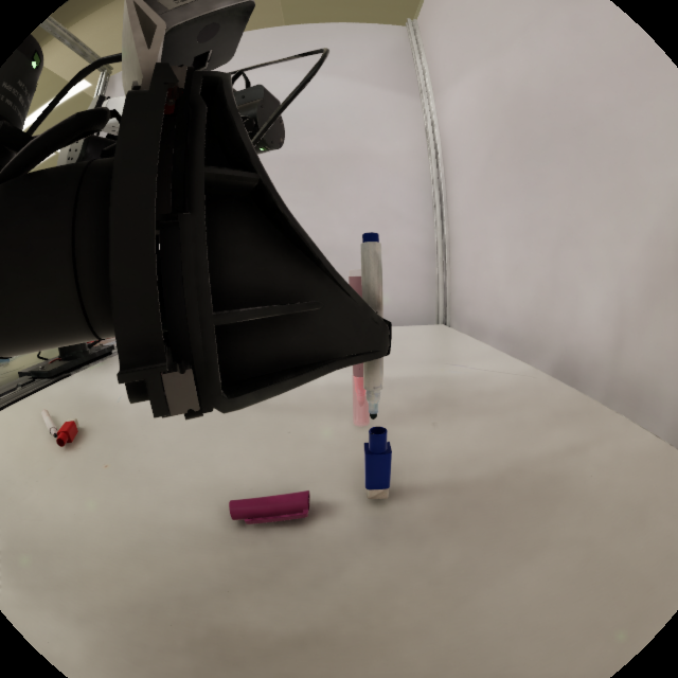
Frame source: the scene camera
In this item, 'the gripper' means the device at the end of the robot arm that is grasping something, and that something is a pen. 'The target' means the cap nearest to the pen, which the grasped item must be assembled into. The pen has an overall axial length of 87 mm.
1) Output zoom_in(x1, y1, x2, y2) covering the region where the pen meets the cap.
zoom_in(340, 360, 450, 470)
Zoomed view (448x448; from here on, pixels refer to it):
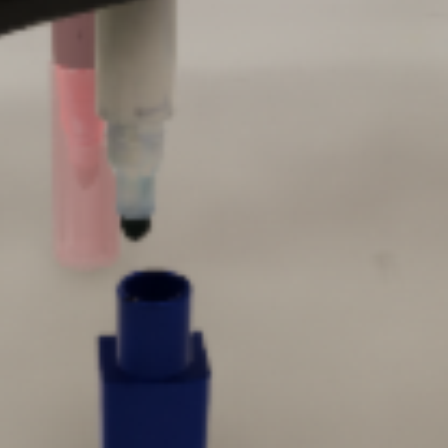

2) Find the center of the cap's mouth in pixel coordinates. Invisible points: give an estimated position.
(154, 286)

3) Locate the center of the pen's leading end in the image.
(135, 239)

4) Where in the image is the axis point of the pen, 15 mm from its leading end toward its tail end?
(136, 119)

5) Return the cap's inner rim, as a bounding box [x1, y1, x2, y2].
[123, 271, 185, 301]

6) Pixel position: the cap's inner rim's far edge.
(154, 271)

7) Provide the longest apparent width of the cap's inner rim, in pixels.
62

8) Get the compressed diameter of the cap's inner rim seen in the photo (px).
30

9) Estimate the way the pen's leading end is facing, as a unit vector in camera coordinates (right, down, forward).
[0.03, 0.99, 0.12]

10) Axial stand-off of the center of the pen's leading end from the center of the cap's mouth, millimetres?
5.2 mm

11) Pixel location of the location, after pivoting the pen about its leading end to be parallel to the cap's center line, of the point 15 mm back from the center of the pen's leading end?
(135, 123)

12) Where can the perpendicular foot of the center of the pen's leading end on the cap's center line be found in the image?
(154, 248)

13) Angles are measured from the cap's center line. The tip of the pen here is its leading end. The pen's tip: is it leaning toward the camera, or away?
toward

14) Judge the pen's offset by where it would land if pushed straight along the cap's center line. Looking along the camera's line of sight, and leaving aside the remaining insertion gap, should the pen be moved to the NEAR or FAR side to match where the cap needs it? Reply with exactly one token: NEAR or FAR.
NEAR

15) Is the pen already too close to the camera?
No
